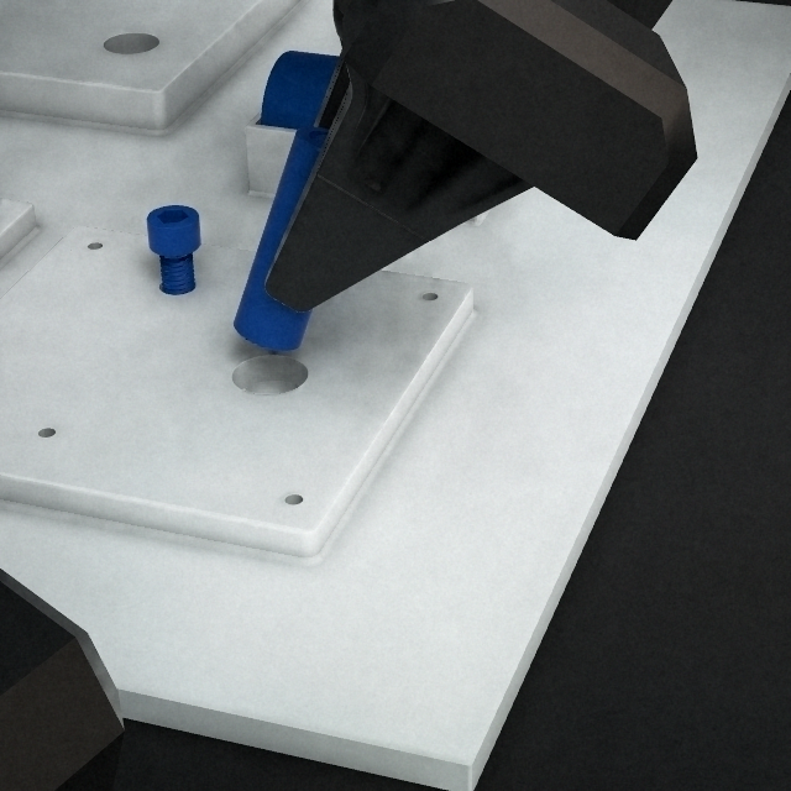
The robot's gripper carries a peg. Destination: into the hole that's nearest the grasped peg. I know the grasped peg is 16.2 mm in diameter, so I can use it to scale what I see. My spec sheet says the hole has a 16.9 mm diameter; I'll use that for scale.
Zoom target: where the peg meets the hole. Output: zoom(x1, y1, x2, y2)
zoom(170, 270, 340, 440)
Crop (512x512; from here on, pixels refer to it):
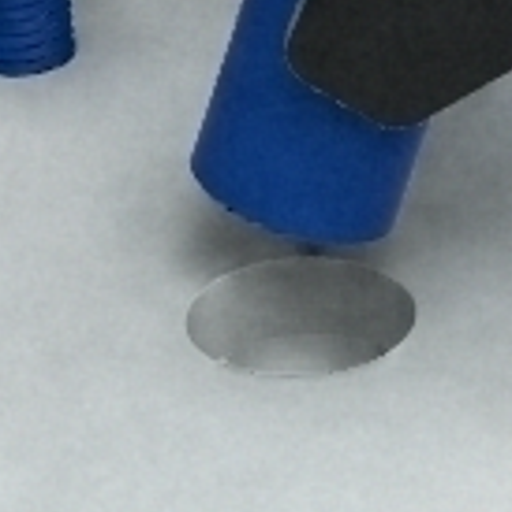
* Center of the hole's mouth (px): (300, 314)
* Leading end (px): (291, 196)
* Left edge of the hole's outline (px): (185, 321)
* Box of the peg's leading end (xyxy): [188, 143, 393, 249]
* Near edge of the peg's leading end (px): (297, 242)
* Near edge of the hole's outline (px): (304, 374)
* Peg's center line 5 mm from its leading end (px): (310, 138)
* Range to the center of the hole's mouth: 46.6 cm
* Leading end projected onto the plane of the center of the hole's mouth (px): (296, 285)
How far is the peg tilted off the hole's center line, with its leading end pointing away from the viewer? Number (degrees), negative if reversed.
-5
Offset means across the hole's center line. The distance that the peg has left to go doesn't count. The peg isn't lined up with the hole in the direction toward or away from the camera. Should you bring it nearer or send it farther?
Nearer
